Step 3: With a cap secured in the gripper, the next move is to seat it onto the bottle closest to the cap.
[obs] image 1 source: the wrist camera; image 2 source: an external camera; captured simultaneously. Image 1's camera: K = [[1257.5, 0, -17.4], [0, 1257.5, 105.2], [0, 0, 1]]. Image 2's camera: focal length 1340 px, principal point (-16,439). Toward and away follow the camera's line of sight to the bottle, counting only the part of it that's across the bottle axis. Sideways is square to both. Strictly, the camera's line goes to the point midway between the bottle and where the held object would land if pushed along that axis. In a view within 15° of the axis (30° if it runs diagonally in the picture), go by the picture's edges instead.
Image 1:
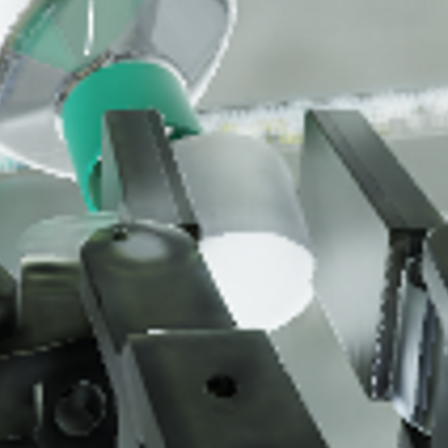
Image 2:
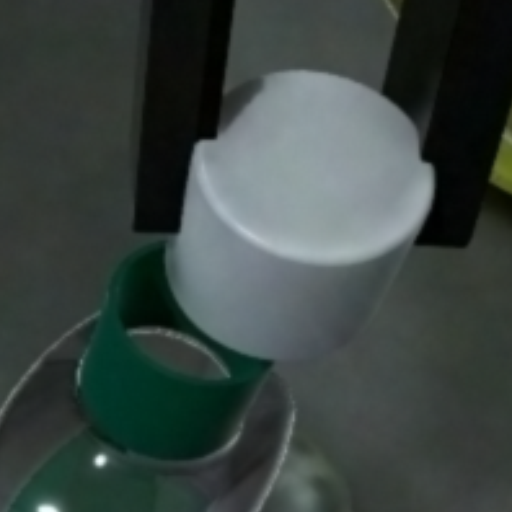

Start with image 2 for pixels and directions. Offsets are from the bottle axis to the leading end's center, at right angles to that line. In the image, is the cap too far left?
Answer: No
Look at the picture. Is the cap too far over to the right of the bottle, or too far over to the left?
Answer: right
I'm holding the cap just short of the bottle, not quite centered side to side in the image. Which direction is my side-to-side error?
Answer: Rightward.
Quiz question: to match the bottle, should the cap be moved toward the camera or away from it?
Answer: Toward it
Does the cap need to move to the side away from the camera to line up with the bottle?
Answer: No
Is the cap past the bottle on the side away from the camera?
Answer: Yes
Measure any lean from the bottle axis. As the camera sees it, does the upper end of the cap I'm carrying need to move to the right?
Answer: Yes
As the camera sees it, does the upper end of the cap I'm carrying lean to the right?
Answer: No
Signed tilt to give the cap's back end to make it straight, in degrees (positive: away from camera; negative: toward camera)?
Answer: +7°
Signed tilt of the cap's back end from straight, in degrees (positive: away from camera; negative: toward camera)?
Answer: -7°
